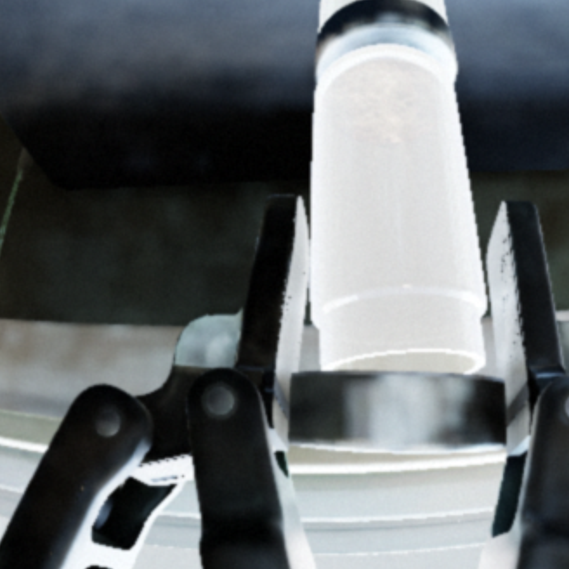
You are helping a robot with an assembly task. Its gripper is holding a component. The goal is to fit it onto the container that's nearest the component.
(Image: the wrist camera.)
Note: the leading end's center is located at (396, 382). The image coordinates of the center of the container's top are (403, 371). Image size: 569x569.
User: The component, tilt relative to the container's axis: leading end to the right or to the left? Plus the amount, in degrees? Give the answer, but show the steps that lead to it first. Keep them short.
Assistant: Leading end at (396, 382)
10 mm back along its center line: (395, 431)
If it were straight, that would be at (400, 430)
The difference has a component of 4.6 px to the left
At about 5.09 px/mm, that's 4.6 / 5.09 = 0.9 mm
Its rear end leans asin(0.9 / 10) = 5° that way, so its leading end points to the right
So: 5° right
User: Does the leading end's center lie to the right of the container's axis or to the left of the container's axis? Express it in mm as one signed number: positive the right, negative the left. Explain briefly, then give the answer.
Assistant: Leading end at (396, 382), container at (403, 371)
Gap along the axis ≈ 6.1 mm
Pushed straight on, it lands at (394, 353)
Its miss has a component of 7.8 px to the left
Scale that way ≈ 4.58 px/mm
Offset = 7.8 / 4.58 = 1.7 mm
So: -1.7
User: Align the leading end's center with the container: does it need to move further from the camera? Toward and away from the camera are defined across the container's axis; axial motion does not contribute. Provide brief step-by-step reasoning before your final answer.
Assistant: Leading end at (396, 382), container at (403, 371)
Gap along the axis ≈ 6.1 mm
Pushed straight on, it lands at (394, 353)
Its miss has a component of 18.5 px nearer to the camera
Scale that way ≈ 1.1 px/mm
Offset = 18.5 / 1.1 = 16.8 mm
So: yes
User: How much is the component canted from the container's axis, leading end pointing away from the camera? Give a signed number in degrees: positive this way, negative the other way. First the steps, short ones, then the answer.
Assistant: If it were straight, the component would be seen about 78° from end-on
It's seen about 85° from end-on
Its rear end leans 85 - 78 = 7° further from the camera, so its leading end points nearer to the camera
So: -7
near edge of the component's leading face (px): (393, 370)
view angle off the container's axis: 77°
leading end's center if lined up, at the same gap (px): (405, 397)
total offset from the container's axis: 16.9 mm
